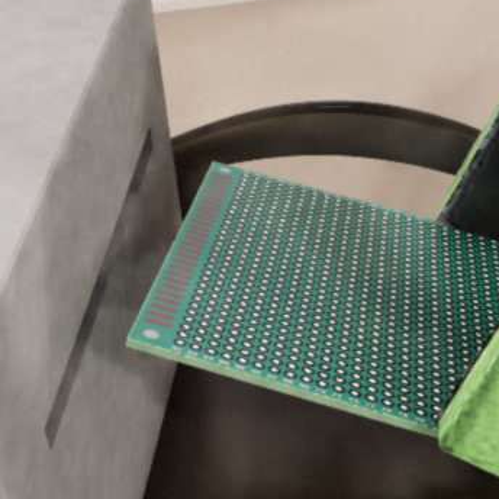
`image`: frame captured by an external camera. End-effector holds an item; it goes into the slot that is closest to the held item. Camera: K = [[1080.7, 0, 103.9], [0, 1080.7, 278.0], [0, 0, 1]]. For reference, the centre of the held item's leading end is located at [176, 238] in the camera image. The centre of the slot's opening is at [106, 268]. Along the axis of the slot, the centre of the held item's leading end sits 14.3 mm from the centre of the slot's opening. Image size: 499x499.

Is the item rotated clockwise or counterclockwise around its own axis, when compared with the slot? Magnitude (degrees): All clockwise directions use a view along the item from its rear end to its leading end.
18° clockwise
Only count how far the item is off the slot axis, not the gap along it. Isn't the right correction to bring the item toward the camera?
No
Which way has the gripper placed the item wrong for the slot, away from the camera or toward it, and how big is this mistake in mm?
Toward the camera, 3.4 mm.
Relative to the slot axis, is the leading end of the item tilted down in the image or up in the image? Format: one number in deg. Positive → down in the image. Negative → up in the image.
-13
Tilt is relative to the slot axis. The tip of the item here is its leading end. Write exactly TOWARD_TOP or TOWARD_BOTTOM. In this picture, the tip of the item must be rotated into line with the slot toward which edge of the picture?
TOWARD_BOTTOM
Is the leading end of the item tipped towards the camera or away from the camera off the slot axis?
Towards
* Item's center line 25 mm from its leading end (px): [306, 274]
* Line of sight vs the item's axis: 85°
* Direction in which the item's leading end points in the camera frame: [-0.95, -0.27, 0.14]
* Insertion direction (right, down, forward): [-0.96, -0.06, 0.28]
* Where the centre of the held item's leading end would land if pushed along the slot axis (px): [103, 234]
